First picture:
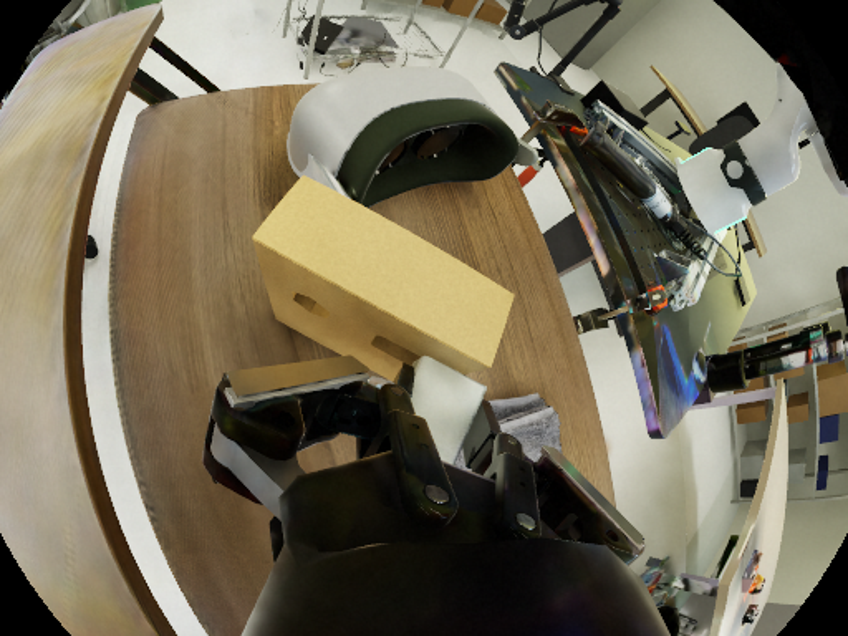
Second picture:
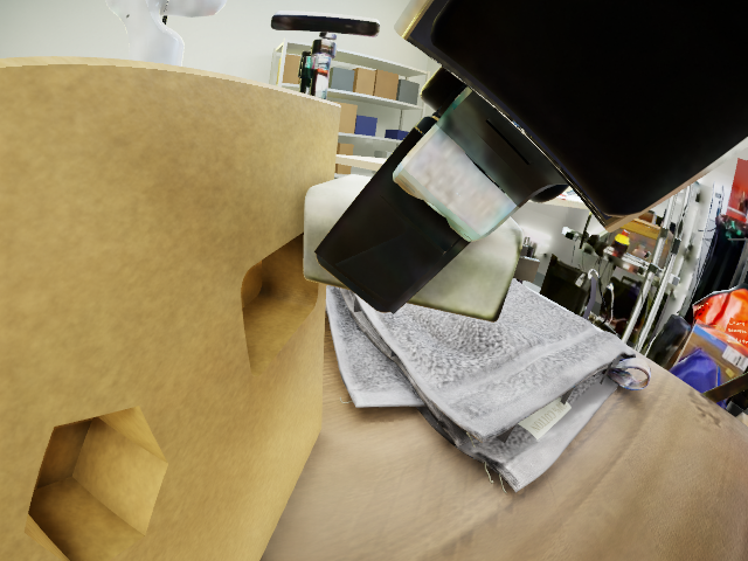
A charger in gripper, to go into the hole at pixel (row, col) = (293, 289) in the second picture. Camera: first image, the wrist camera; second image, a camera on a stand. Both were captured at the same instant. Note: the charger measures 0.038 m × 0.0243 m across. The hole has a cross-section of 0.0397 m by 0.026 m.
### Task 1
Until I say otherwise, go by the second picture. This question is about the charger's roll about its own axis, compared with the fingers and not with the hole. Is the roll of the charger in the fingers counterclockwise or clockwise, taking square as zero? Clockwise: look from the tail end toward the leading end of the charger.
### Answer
clockwise
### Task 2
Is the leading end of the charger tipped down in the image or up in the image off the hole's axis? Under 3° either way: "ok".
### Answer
ok
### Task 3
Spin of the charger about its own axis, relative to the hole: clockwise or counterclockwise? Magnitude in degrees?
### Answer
0°
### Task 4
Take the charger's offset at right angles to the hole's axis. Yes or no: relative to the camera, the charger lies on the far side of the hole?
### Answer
Yes
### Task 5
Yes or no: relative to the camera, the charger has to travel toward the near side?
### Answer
Yes
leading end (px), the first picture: [449, 372]
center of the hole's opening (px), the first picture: [405, 356]
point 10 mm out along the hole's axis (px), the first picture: [397, 372]
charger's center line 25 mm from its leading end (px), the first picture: [431, 416]
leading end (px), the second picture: [326, 221]
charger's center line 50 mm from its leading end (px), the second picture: [504, 257]
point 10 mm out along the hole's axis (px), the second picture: [329, 302]
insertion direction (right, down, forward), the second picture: [-0.97, -0.19, 0.15]
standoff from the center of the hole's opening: 0 mm
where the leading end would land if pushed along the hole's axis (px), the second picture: [325, 220]
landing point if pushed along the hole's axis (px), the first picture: [449, 372]
